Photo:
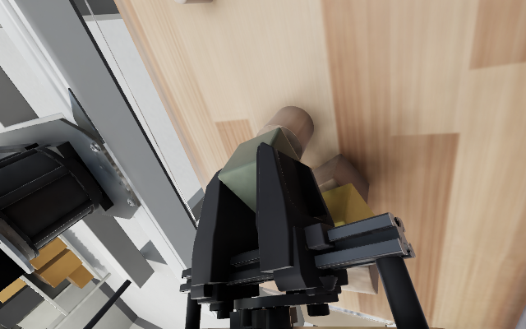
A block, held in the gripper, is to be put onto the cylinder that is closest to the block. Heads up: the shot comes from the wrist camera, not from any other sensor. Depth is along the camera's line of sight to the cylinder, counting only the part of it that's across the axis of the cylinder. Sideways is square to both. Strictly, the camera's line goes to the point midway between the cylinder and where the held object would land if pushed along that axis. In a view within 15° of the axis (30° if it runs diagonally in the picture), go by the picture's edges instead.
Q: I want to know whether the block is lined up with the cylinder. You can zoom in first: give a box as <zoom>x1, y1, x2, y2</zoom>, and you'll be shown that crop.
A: <zoom>220, 90, 330, 200</zoom>
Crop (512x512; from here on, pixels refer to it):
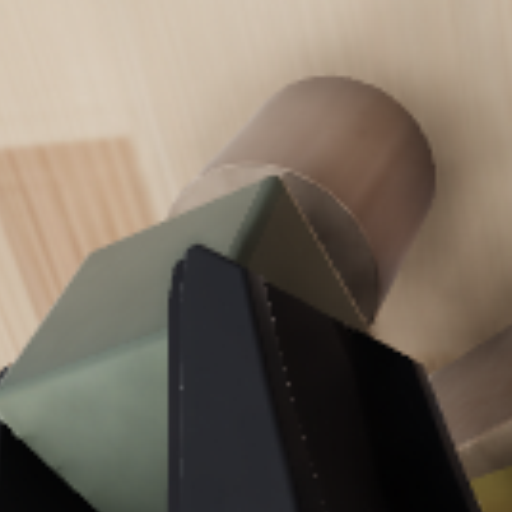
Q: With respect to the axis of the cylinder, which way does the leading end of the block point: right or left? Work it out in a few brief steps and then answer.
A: Leading end at (239, 311)
20 mm back along its center line: (191, 425)
If it were straight, that would be at (165, 413)
The difference has a component of 27.4 px right
At about 9.94 px/mm, that's 27.4 / 9.94 = 2.8 mm
Its back end leans asin(2.8 / 20) = 8° that way, so its leading end points left
=> Left
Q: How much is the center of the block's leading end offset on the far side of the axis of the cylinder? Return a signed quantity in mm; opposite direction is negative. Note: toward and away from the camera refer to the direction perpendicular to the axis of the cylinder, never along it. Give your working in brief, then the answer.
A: Leading end at (239, 311), cylinder at (265, 273)
Gap along the axis ≈ 9.2 mm
Pushed straight on, it lands at (267, 272)
Its miss has a component of 1.8 px toward the camera
Scale that way ≈ 6.66 px/mm
Offset = 1.8 / 6.66 = 0.3 mm
=> -0.3
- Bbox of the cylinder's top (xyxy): [160, 164, 378, 371]
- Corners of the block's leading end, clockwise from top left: (81, 250), (279, 168), (398, 373), (205, 428)
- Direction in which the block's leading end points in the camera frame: [0.27, -0.60, 0.76]
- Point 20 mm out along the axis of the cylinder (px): (199, 364)
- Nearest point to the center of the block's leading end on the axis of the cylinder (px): (237, 312)
